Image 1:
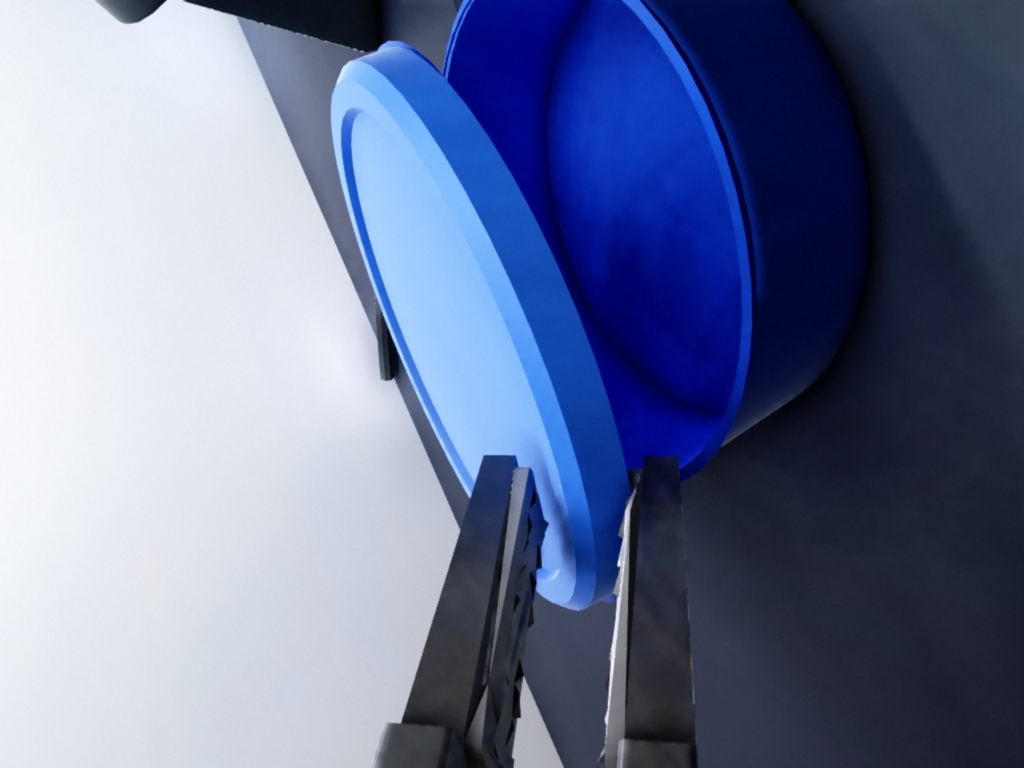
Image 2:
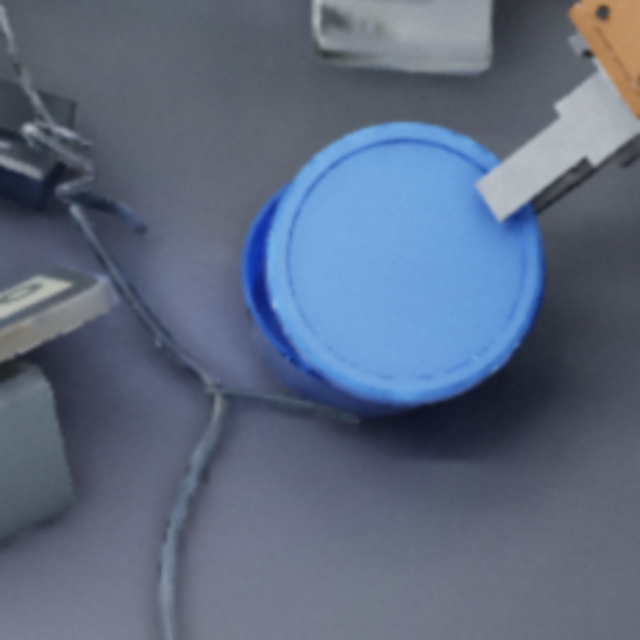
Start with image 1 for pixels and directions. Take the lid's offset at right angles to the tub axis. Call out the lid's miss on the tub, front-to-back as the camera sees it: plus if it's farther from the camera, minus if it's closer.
+4.5 mm
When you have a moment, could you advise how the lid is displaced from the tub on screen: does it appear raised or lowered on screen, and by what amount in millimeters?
Lowered, 12.3 mm
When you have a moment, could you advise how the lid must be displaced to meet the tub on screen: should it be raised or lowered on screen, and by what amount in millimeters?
Raised, 12.3 mm
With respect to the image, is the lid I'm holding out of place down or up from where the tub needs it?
down
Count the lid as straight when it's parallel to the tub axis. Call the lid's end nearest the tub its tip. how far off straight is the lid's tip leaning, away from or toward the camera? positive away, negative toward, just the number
-10°
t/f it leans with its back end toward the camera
false
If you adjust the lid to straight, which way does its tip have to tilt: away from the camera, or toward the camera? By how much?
Away from the camera, 10 degrees
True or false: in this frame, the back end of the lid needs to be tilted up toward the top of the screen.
True
